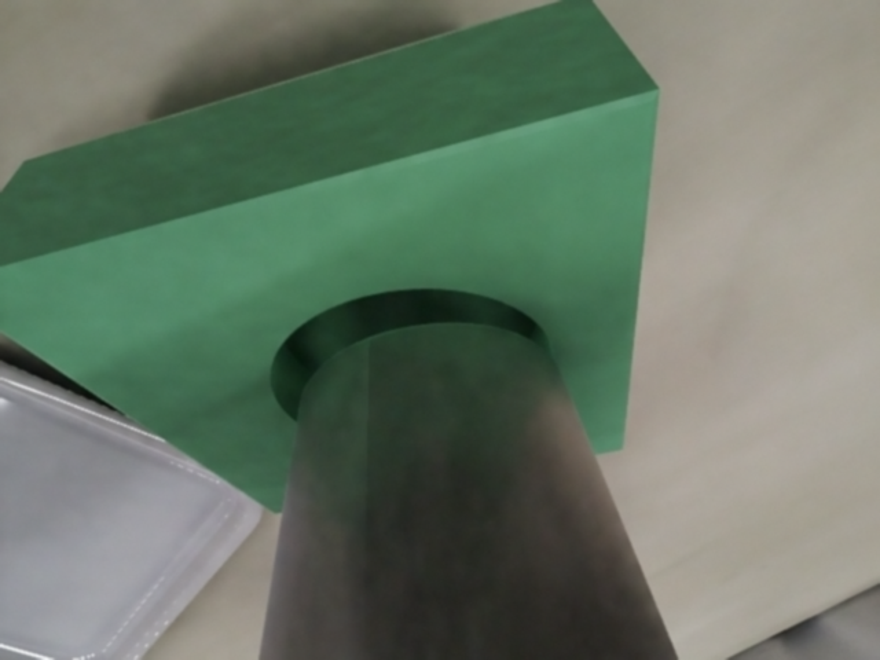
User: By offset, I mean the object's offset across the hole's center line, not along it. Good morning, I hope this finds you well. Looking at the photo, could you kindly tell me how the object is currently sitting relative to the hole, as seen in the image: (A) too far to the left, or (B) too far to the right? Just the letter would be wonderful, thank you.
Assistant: B
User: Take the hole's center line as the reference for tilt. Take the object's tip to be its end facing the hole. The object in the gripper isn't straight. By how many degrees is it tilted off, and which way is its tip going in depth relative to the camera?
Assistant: 3°, tip toward the camera
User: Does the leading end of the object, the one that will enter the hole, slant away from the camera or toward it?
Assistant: toward
